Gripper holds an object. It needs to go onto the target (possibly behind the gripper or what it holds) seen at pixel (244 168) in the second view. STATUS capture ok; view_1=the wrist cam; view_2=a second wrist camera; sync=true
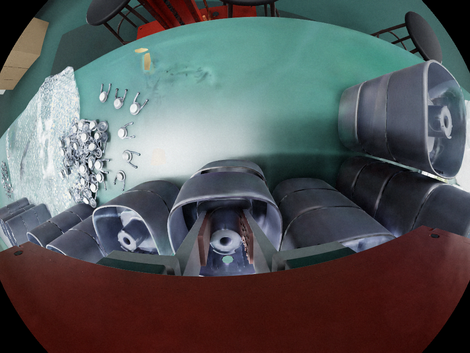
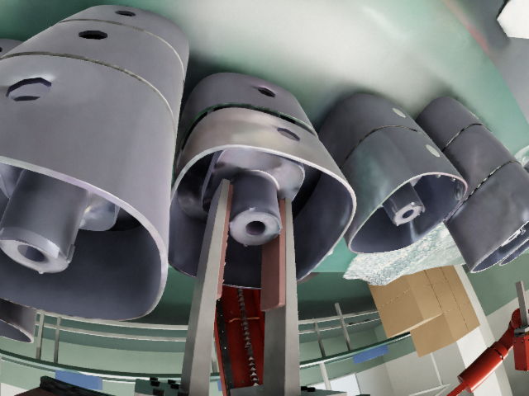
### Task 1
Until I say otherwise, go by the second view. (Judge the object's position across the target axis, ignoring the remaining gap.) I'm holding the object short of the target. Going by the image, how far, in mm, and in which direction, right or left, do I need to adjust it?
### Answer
1.2 mm, left
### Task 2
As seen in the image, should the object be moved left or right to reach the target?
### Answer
Left
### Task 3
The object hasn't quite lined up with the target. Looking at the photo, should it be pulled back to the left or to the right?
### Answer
It should be pulled back to the left.
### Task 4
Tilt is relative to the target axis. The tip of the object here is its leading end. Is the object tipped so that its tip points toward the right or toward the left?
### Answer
Its tip points toward the right.
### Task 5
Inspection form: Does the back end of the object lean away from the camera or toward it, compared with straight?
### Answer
The back end leans 12° toward the camera.
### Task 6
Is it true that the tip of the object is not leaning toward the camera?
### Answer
Yes
